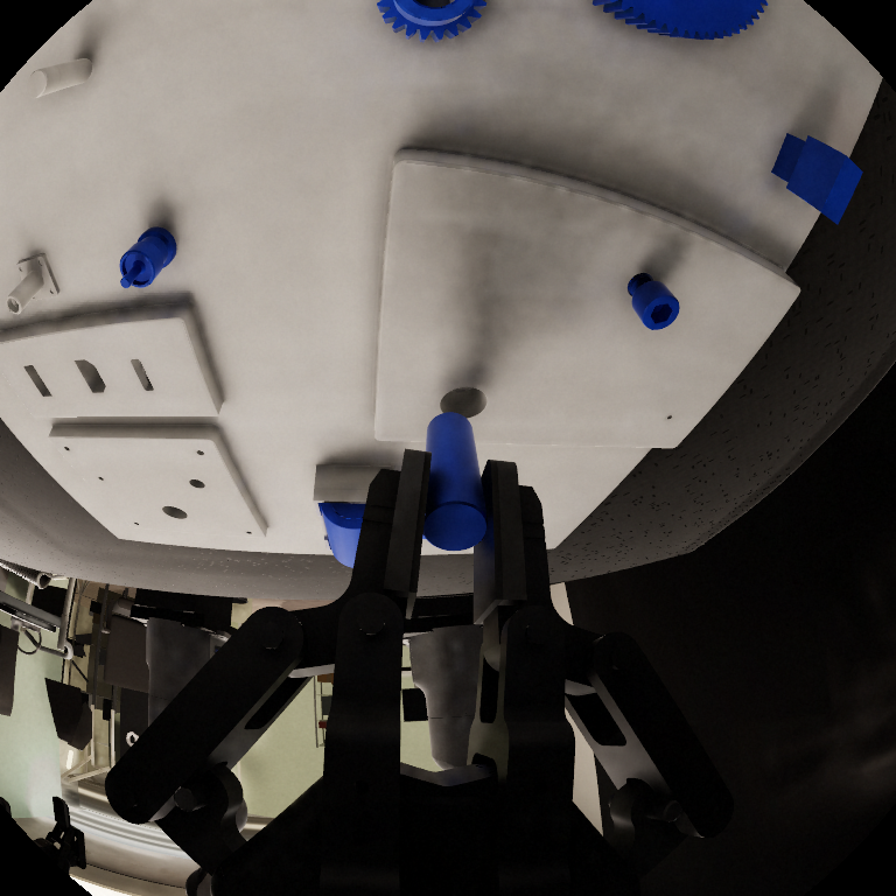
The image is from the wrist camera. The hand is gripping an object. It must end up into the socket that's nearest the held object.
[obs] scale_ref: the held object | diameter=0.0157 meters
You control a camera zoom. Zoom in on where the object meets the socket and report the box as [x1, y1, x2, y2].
[270, 330, 580, 640]
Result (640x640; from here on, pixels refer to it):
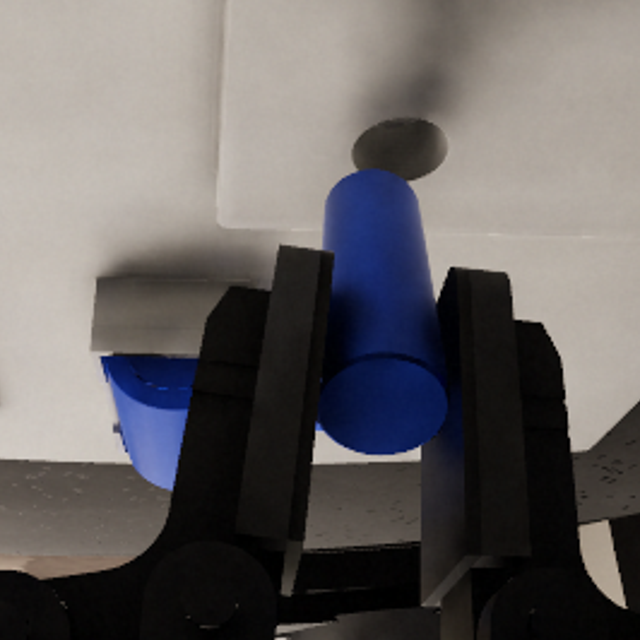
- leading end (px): (371, 211)
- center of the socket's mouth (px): (400, 152)
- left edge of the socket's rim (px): (352, 158)
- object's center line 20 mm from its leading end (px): (375, 275)
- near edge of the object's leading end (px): (365, 168)
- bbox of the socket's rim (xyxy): [352, 118, 448, 182]
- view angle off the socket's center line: 49 degrees
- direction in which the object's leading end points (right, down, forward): [-0.02, -0.49, 0.87]
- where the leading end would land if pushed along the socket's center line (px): (365, 157)
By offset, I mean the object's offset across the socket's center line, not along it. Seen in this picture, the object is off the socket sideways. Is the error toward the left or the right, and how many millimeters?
Toward the left, 6.2 mm
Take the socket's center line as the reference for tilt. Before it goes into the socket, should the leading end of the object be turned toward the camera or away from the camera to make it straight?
toward
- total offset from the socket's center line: 6.2 mm
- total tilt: 26 degrees
